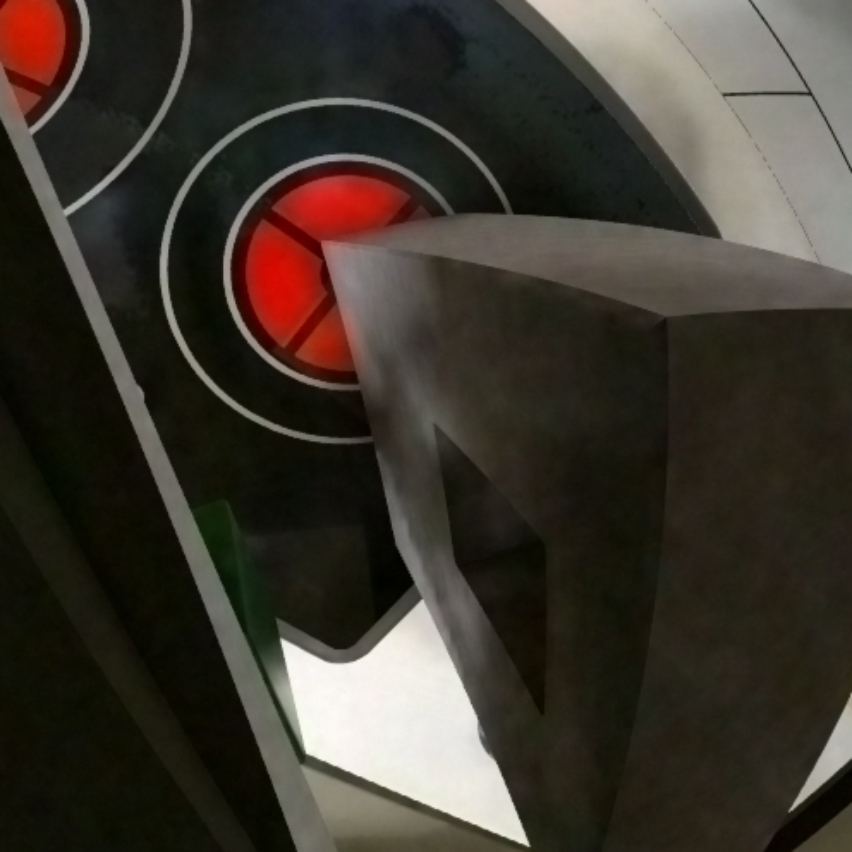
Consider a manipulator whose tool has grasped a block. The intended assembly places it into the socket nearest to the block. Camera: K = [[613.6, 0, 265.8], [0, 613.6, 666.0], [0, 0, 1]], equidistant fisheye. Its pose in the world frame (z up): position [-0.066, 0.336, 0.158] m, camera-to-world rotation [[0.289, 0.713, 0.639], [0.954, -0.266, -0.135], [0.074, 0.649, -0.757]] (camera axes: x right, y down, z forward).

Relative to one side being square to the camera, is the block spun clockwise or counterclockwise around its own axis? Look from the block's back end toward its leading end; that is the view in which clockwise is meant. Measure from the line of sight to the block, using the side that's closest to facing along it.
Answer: Clockwise

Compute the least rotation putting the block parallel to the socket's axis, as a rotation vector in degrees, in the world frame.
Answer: [3, 0, -2]

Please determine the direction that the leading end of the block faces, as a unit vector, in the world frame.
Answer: [-0.04, 1.00, -0.05]

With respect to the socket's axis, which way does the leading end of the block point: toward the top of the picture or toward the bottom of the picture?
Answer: Up

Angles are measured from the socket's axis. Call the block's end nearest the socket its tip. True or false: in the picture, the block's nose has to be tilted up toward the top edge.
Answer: False

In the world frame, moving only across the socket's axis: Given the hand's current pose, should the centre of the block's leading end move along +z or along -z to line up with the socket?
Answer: +z

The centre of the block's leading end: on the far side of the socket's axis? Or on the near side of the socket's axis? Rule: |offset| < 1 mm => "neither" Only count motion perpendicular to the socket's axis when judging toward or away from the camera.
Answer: Far side

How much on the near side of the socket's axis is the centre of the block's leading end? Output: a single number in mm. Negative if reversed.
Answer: -8

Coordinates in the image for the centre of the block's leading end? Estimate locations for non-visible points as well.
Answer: (264, 618)

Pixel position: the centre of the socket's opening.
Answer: (488, 555)

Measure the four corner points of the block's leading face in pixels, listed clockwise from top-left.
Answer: (225, 494), (275, 613), (310, 765), (245, 628)

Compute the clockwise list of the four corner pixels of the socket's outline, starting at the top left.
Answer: (432, 420), (545, 543), (543, 719), (454, 562)

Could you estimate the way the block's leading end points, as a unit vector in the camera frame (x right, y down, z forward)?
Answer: [0.94, -0.32, -0.12]

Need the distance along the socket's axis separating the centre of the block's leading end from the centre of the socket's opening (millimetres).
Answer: 33 mm

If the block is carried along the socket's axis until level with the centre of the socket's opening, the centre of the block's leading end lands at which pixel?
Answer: (475, 559)
